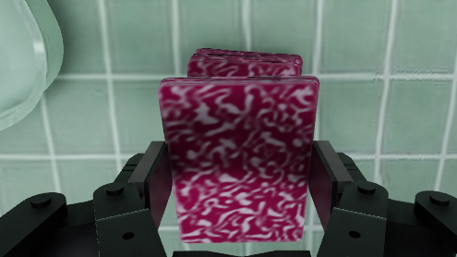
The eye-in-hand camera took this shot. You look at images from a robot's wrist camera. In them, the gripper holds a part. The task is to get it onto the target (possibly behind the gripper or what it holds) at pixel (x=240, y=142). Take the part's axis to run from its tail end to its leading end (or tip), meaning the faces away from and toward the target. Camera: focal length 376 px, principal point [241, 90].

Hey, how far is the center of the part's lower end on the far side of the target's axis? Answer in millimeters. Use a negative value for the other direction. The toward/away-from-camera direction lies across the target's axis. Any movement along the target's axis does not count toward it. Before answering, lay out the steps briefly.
Leading end at [240, 169], target at [240, 142]
Gap along the axis ≈ 44.9 mm
Pushed straight on, it lands at [240, 129]
Its miss has a component of 13.0 px nearer to the camera
Scale that way ≈ 1.75 px/mm
Offset = 13.0 / 1.75 = 7.4 mm
So: -7.4

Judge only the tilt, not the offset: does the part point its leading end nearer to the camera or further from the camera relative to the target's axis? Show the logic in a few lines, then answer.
Leading end at [240, 169]
10 mm back along its center line: [241, 187]
If it were straight, that would be at [241, 181]
The difference has a component of 6.5 px further from the camera
At about 2.3 px/mm, that's 6.5 / 2.3 = 2.8 mm
Its tail end leans asin(2.8 / 10) = 16° that way, so its leading end points nearer to the camera
So: nearer

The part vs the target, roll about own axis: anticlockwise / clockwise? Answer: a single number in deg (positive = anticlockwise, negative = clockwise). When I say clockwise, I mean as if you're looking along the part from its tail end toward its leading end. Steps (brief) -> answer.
Across its leading end, its midline runs from [172, 170] to [309, 168]
Matched to the target, that would run from [171, 167] to [309, 171]
So it's rolled about 3° anticlockwise
So: 3
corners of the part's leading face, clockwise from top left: [158, 77], [320, 75], [301, 237], [182, 238]
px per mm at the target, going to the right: 1.9
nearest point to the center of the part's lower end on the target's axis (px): [240, 185]
